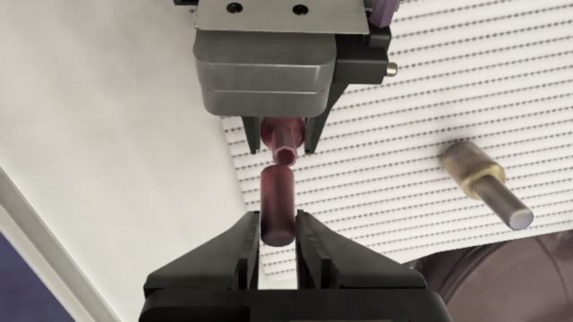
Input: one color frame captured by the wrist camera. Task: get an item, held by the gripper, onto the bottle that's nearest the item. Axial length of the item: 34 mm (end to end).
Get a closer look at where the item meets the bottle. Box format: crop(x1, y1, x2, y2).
crop(190, 140, 330, 280)
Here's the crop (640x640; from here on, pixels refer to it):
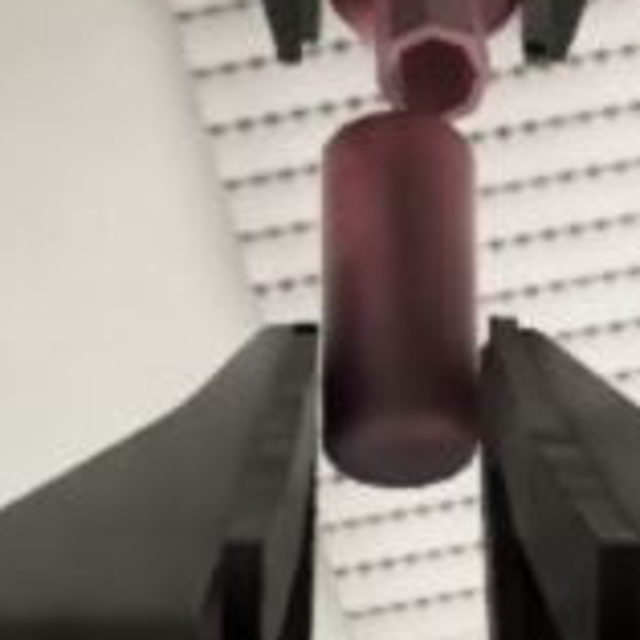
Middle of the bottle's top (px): [433, 77]
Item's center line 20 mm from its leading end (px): [399, 325]
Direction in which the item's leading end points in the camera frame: [-0.02, -0.78, 0.63]
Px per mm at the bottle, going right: 9.3
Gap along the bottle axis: 14.4 mm
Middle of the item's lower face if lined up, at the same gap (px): [438, 137]
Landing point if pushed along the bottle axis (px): [395, 95]
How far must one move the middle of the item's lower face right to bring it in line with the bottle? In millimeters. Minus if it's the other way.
4.2
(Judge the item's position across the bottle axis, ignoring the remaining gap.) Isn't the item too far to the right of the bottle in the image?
No
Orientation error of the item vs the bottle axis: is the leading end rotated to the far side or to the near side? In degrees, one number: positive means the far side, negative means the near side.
-26
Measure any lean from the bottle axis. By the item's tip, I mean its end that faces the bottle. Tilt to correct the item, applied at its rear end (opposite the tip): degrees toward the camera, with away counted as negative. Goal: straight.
26°
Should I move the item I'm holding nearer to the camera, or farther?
I should move it nearer.
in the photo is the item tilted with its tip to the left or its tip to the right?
right
